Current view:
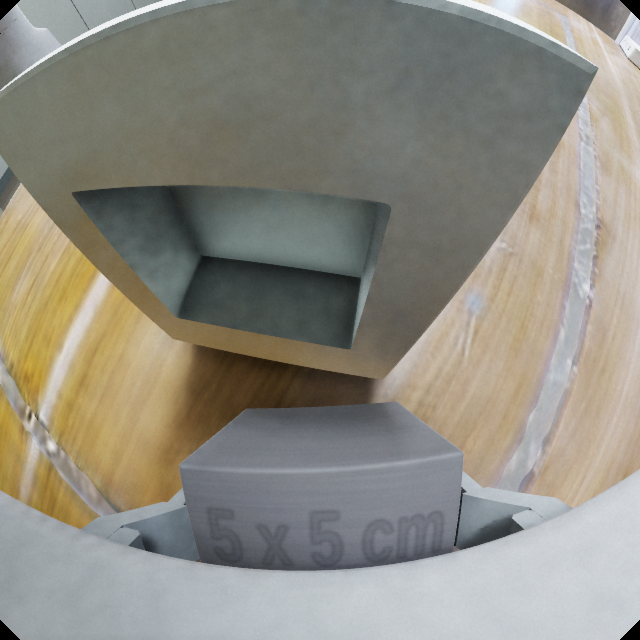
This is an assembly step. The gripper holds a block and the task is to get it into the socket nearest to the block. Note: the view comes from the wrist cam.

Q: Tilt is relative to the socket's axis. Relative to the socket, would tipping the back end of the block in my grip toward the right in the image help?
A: No

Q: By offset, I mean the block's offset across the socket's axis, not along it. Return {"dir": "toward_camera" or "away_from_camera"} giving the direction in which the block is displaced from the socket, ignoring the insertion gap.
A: {"dir": "away_from_camera"}

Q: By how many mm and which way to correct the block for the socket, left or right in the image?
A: 28 mm left

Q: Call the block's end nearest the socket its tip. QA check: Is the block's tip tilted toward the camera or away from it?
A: The tip is tilted 17° toward the camera.

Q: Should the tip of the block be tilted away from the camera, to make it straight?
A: Yes
